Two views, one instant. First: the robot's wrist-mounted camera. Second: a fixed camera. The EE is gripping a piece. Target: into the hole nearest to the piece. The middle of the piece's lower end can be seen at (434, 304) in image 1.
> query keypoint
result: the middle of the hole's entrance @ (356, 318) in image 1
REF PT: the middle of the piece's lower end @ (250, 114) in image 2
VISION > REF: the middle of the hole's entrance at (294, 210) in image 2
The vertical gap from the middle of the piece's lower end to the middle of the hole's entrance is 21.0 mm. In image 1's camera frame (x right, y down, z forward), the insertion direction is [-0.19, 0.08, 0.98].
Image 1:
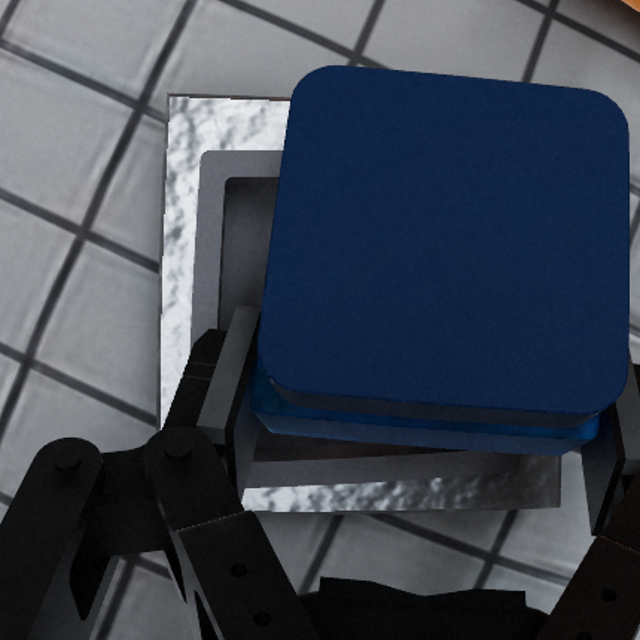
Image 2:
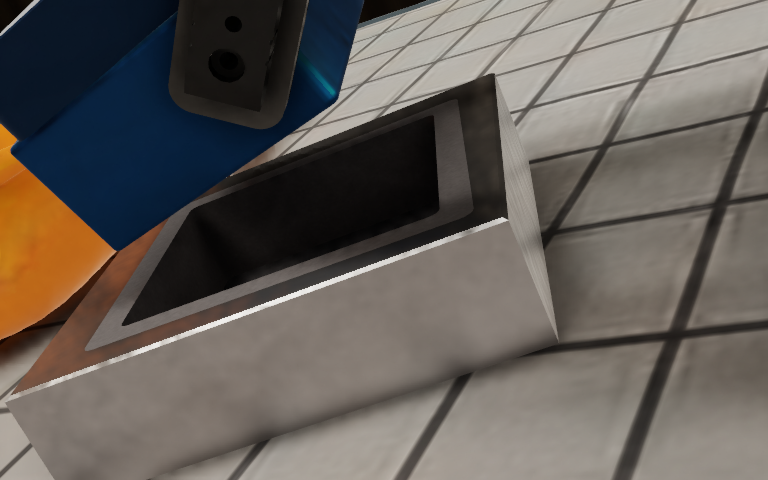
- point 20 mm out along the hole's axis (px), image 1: (367, 320)
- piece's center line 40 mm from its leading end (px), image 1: (448, 248)
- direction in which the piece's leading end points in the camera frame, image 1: [-0.06, 0.34, 0.94]
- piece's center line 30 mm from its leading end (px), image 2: (158, 15)
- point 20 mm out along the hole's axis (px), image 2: (255, 131)
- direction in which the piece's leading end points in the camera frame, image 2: [0.63, 0.68, 0.38]
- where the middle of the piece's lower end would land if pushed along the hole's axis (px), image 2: (289, 192)
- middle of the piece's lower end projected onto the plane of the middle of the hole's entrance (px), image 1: (418, 303)
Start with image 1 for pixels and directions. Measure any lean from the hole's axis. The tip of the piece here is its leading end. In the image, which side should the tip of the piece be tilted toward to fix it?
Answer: Left
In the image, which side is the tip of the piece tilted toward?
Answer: Right
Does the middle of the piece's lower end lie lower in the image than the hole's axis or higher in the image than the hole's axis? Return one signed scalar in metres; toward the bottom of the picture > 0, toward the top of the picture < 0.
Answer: -0.0037
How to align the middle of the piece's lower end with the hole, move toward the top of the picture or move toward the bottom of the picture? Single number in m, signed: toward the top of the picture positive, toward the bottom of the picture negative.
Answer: -0.0037
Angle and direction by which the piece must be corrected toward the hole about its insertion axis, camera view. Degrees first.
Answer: 8.0° counterclockwise
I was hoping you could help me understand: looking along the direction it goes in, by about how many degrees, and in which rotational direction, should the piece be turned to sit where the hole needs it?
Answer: 8.0° counterclockwise
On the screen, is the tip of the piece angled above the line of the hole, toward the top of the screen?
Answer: No
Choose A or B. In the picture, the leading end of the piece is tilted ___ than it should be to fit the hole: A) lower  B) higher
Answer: A
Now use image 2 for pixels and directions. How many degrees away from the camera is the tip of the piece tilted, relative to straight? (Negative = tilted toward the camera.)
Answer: 2.7°
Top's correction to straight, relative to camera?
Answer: 2.7° away from the camera.
